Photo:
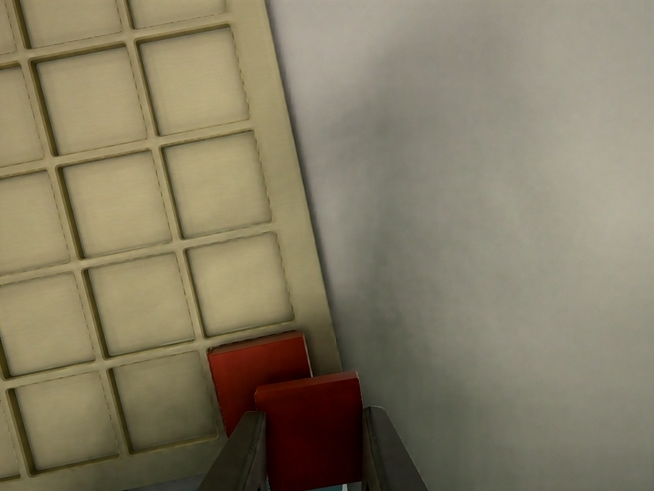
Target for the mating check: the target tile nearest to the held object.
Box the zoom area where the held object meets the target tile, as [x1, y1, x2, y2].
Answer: [120, 111, 500, 491]
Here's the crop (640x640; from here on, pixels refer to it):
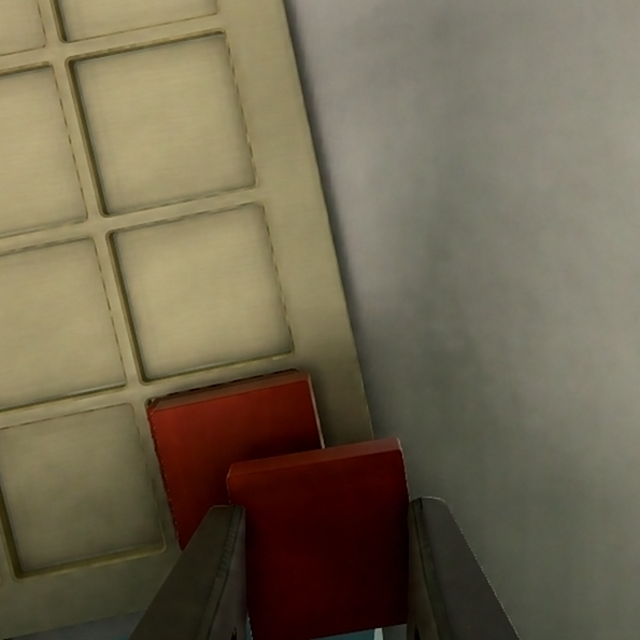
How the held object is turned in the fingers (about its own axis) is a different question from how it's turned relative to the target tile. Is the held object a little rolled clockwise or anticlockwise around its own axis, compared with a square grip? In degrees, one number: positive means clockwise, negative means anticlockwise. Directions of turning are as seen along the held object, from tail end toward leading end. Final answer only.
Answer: -9.1
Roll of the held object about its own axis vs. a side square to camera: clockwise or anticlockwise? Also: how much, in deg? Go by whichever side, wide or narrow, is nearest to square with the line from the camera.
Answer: anticlockwise, 9.6°
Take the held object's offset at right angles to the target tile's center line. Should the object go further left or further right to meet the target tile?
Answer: left
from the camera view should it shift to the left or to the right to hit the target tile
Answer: to the left
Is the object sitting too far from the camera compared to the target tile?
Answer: Yes
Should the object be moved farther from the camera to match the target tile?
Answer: No
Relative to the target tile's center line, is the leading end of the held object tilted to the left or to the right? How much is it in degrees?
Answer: right, 0.6°
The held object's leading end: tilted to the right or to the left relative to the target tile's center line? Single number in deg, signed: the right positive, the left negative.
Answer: 0.6
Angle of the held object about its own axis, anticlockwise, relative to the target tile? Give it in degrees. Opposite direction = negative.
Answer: -2.7
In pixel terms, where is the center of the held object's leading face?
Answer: [327, 531]
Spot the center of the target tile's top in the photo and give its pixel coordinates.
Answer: [245, 472]
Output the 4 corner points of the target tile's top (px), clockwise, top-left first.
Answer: [148, 411], [308, 378], [340, 532], [183, 565]
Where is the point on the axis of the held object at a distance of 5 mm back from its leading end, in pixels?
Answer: [327, 548]
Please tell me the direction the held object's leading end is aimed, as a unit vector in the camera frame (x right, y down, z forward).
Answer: [-0.02, -0.04, 1.00]
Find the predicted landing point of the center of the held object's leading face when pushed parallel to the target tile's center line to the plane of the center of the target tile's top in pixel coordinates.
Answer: [327, 509]
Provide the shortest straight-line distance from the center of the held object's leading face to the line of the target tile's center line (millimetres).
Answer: 14 mm
